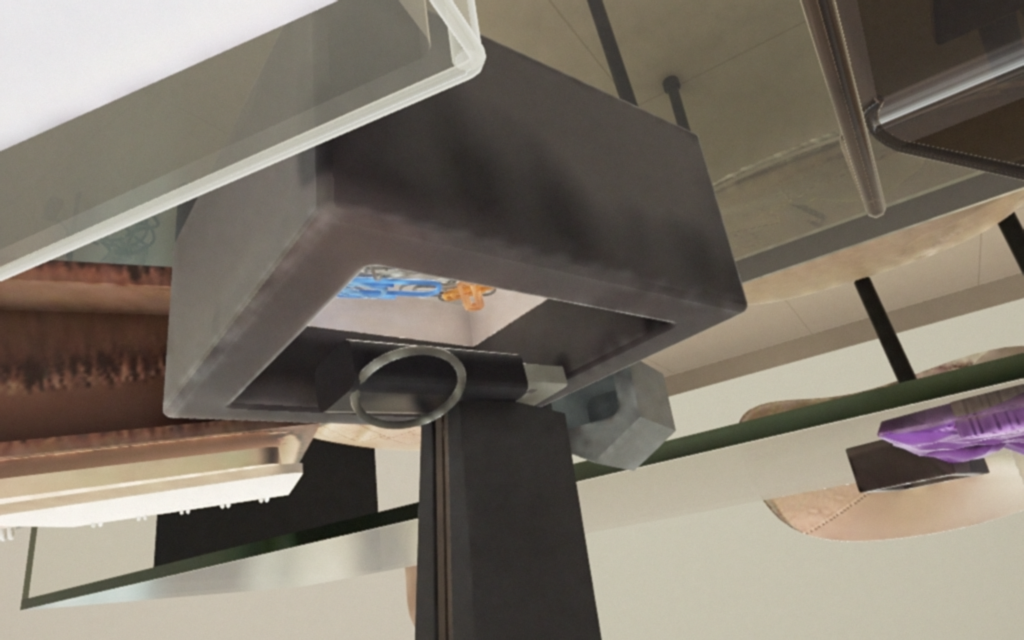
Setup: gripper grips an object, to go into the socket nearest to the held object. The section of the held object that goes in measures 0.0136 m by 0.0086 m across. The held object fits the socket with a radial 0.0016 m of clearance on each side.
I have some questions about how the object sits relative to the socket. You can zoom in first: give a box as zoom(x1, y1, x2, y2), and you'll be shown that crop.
zoom(350, 180, 730, 560)
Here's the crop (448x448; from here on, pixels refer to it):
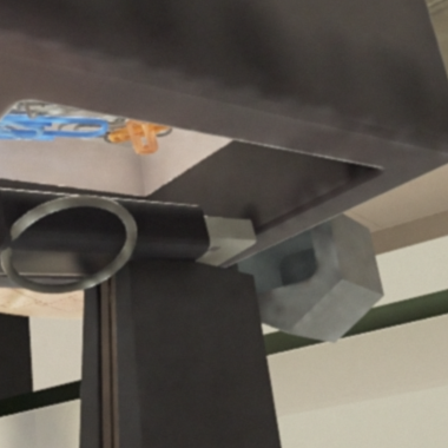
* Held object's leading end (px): [231, 243]
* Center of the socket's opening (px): [275, 258]
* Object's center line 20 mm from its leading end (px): [139, 239]
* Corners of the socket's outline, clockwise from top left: [234, 240], [308, 218], [319, 277], [242, 297]
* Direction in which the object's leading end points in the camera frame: [0.76, 0.10, 0.64]
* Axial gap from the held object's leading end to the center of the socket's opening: 22.4 mm
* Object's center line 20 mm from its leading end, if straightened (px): [169, 220]
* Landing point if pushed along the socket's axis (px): [285, 264]
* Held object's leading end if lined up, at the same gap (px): [219, 237]
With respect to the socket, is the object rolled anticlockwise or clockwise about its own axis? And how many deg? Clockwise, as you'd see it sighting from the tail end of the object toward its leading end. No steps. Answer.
Anticlockwise, 6 degrees
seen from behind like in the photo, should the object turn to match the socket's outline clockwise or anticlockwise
clockwise
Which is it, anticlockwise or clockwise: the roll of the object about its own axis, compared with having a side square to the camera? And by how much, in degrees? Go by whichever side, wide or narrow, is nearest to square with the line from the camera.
Anticlockwise, 25 degrees
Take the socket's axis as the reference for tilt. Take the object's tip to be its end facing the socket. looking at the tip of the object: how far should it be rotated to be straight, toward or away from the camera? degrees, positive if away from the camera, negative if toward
+15°
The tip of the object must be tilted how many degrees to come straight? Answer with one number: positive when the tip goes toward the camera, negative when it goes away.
-15°
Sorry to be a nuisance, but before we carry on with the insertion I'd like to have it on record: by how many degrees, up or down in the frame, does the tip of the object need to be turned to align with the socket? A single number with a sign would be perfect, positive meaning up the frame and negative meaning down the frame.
-13°
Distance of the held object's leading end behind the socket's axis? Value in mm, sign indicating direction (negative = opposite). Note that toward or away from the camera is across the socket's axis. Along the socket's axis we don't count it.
-2.7
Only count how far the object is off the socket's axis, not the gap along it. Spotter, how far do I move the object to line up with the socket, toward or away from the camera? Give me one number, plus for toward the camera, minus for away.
-2.7 mm
